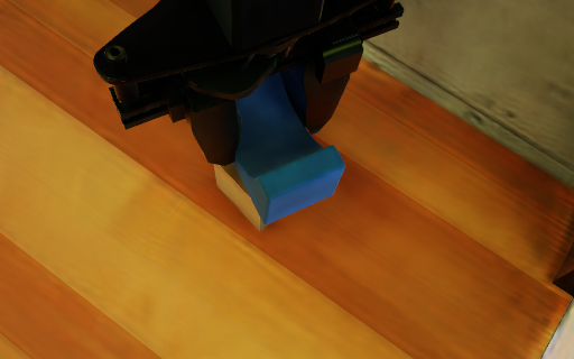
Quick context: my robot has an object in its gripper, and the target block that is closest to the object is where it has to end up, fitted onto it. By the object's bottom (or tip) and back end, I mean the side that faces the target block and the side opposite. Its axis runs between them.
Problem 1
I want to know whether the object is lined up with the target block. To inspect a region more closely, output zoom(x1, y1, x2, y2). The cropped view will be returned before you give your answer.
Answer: zoom(200, 60, 400, 260)
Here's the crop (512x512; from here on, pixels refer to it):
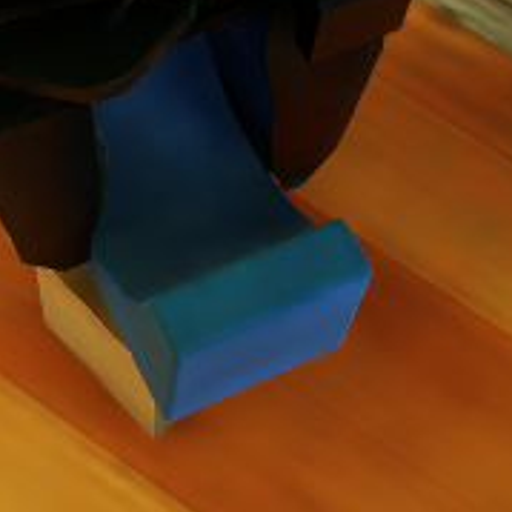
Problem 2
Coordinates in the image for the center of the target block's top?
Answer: [160, 258]
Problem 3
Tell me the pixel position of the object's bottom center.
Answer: [167, 218]
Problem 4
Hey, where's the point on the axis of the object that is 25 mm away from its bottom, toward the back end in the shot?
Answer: [179, 142]
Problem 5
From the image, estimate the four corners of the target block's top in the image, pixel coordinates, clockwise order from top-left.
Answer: [28, 250], [167, 142], [292, 267], [154, 383]
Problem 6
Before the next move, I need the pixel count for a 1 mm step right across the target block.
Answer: 6.3
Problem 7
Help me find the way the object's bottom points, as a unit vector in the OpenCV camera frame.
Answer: [-0.10, 0.37, 0.92]
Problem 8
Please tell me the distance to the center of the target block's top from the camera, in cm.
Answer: 25.0 cm
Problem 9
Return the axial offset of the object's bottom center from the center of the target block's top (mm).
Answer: 9 mm
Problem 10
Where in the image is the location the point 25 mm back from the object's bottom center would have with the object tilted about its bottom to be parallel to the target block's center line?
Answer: [169, 141]
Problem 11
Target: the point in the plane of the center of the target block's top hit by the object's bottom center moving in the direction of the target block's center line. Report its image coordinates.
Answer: [166, 243]
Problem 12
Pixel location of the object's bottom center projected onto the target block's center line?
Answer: [161, 234]
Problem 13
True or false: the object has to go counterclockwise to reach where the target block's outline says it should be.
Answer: True.
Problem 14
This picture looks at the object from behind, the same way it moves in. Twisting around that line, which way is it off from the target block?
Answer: Clockwise.
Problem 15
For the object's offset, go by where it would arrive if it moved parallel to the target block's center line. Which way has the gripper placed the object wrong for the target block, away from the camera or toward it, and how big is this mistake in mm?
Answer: Away from the camera, 3 mm.
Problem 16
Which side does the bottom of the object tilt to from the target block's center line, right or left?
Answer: left
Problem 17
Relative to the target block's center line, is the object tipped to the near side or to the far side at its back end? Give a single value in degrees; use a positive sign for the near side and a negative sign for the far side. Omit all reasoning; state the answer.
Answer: 0
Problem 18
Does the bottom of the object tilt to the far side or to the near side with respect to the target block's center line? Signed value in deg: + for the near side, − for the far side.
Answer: 0
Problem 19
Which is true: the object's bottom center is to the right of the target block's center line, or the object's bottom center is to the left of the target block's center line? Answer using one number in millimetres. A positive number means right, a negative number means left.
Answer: 1
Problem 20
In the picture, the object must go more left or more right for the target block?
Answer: More left
